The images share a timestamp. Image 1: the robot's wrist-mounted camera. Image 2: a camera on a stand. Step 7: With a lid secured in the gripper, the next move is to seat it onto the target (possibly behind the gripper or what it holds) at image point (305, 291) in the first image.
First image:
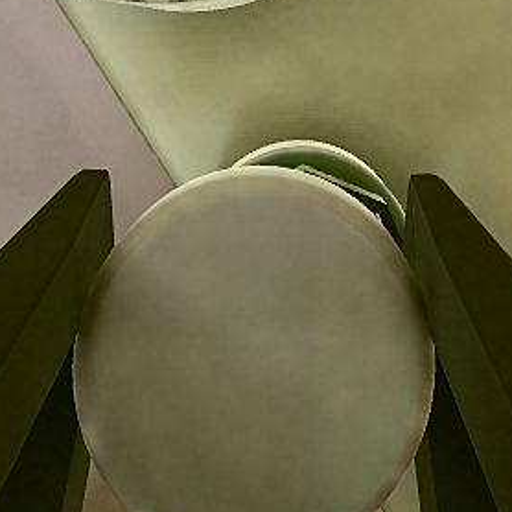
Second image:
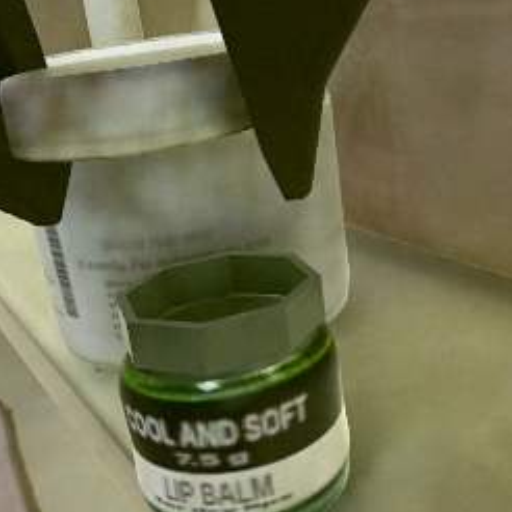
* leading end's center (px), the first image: (256,340)
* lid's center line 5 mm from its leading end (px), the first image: (255,354)
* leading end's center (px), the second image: (147,133)
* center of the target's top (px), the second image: (216,285)
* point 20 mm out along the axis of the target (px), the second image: (192,137)
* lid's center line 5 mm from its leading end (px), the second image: (140,93)
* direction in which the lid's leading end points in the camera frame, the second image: [0.12, 0.95, 0.28]
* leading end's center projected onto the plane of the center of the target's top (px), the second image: (176,288)
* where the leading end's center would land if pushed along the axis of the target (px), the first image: (259,288)

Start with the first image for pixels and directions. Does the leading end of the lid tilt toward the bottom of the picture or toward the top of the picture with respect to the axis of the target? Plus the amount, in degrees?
down, 1.4 degrees

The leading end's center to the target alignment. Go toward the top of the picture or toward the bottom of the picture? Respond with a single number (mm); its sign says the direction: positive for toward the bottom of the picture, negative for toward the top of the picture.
0

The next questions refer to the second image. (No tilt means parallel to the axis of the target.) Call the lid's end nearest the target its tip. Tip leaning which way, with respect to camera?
Toward the camera.

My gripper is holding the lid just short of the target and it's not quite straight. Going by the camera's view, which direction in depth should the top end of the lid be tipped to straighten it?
Toward the camera
